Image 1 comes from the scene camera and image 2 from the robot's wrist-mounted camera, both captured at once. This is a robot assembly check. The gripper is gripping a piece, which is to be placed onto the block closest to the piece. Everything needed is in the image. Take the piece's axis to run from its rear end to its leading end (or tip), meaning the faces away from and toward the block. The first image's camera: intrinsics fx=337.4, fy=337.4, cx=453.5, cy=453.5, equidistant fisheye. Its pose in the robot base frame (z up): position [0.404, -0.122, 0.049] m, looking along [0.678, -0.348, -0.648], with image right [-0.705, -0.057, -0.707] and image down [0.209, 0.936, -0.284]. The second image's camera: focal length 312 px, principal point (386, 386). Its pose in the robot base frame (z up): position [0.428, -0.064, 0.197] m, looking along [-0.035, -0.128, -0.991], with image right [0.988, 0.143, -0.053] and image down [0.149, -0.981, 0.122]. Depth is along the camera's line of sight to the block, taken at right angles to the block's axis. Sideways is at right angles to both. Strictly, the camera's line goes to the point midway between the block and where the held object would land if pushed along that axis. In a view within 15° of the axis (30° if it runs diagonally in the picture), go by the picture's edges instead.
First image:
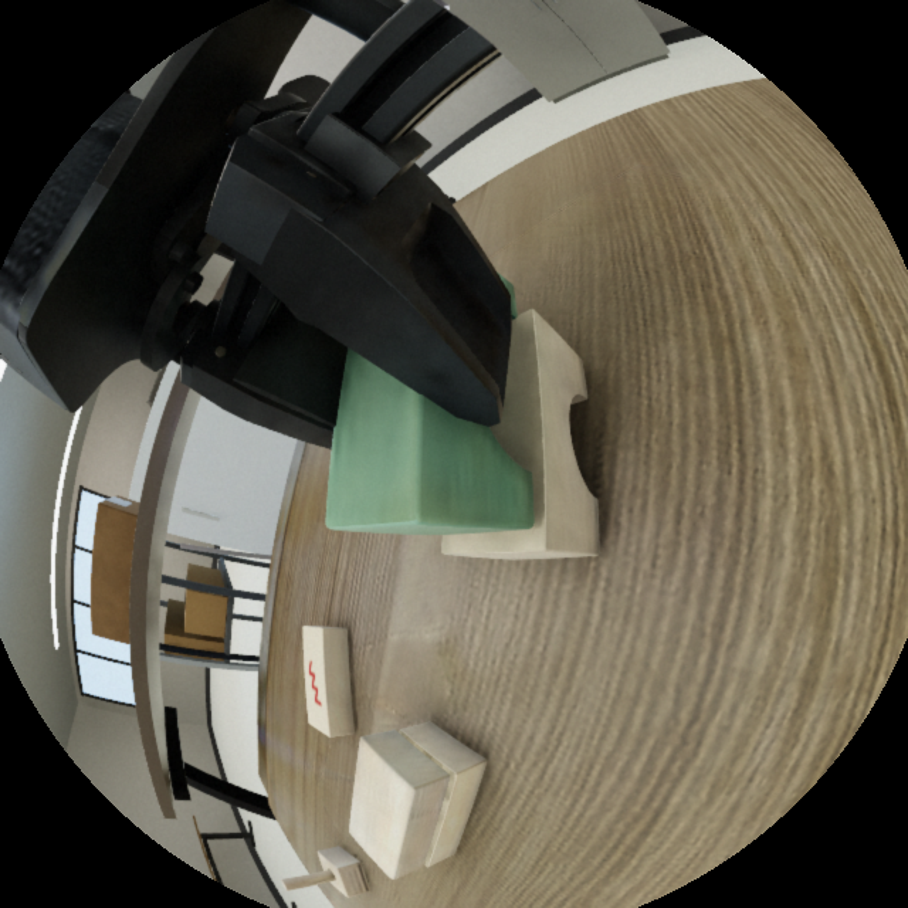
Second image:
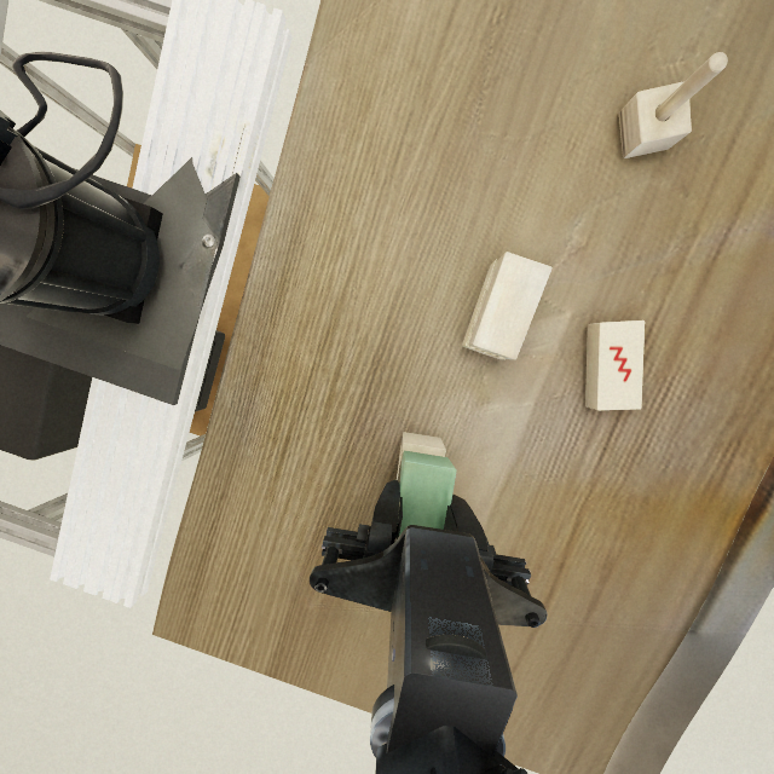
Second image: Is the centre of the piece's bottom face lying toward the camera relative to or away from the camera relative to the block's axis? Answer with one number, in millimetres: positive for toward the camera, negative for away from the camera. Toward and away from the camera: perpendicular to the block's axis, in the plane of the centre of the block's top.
-4
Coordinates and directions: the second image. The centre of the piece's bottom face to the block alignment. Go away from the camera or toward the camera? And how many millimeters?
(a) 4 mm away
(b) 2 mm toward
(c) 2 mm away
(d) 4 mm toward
d
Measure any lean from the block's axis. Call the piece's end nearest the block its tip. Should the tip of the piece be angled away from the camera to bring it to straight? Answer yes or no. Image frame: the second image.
no
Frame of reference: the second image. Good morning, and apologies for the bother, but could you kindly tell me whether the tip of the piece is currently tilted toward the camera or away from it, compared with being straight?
Away
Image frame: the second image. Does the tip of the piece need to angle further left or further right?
Further right
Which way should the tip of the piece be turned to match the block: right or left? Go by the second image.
Right
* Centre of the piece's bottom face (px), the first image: (475, 405)
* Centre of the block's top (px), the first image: (489, 424)
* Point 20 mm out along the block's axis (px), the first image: (427, 391)
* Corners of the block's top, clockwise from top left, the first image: (453, 348), (533, 305), (546, 552), (439, 555)
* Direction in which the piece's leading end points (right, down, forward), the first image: [0.72, 0.20, 0.67]
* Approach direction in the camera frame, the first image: [0.71, 0.28, 0.65]
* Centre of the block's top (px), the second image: (417, 489)
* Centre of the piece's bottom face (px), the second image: (418, 497)
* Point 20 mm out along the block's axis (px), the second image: (418, 503)
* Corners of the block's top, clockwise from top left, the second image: (402, 442), (446, 449), (431, 534), (389, 527)
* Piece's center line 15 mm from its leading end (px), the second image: (420, 507)
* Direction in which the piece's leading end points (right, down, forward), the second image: [0.03, -0.04, 1.00]
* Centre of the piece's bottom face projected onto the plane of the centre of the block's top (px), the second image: (418, 495)
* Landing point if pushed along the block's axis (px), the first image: (485, 411)
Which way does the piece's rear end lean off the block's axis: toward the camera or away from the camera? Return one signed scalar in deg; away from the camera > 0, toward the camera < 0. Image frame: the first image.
-2
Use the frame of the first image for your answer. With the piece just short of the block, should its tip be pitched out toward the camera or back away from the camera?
Out toward the camera
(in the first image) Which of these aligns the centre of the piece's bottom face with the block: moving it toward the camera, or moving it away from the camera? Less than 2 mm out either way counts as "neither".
Toward
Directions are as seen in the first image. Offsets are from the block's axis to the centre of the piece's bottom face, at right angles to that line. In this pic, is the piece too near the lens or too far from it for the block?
Too far
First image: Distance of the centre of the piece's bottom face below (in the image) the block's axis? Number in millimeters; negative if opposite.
-2
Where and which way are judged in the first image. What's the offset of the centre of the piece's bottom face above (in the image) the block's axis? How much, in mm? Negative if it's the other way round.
+2
